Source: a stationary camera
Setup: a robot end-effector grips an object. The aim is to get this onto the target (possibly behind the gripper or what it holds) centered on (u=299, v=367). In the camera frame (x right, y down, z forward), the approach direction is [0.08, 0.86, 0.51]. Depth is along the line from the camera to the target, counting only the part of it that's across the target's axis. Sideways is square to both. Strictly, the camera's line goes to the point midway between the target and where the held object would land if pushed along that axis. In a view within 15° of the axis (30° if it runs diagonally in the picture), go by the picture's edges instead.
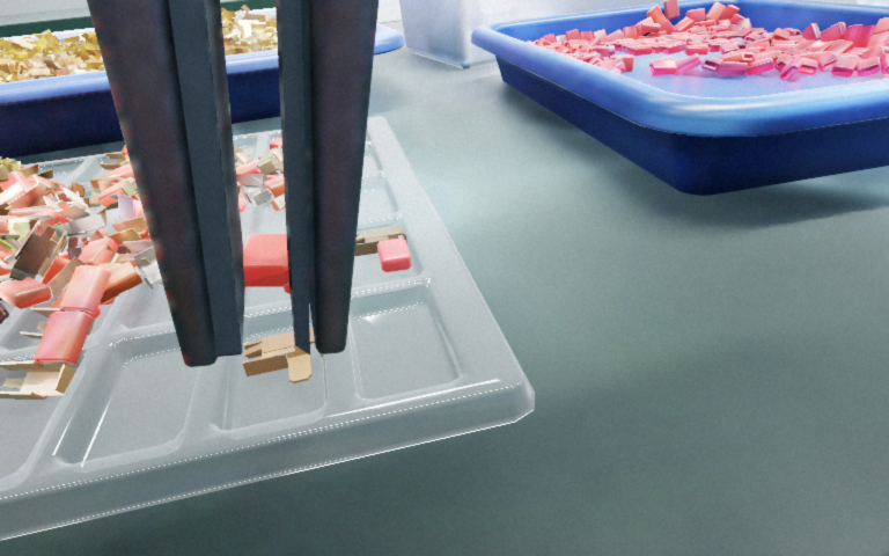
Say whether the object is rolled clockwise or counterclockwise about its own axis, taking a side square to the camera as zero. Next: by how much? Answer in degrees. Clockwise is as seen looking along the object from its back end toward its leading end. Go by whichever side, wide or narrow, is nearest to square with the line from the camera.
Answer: clockwise, 8°

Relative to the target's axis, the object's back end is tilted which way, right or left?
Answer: right

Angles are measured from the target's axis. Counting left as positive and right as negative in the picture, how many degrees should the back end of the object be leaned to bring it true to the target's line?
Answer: 10°

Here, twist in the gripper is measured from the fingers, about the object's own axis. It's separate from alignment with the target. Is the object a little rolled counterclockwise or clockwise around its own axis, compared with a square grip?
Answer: clockwise

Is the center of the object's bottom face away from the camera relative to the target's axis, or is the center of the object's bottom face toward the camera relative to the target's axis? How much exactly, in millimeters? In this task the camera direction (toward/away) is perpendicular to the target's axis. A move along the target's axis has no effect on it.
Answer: toward, 5.8 mm

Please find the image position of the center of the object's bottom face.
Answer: (268, 272)

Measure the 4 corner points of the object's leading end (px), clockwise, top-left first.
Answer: (248, 256), (295, 256), (290, 289), (237, 289)

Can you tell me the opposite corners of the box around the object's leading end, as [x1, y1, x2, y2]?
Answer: [237, 256, 295, 289]

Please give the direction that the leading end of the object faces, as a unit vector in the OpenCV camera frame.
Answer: [-0.10, 0.86, 0.49]

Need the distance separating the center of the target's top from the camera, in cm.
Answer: 11.4 cm

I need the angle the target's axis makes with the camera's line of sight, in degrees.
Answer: 53°

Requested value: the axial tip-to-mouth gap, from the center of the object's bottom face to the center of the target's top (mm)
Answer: 25.1 mm

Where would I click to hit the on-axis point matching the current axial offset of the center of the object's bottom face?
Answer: (268, 256)

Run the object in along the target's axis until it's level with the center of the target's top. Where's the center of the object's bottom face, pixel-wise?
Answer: (300, 386)
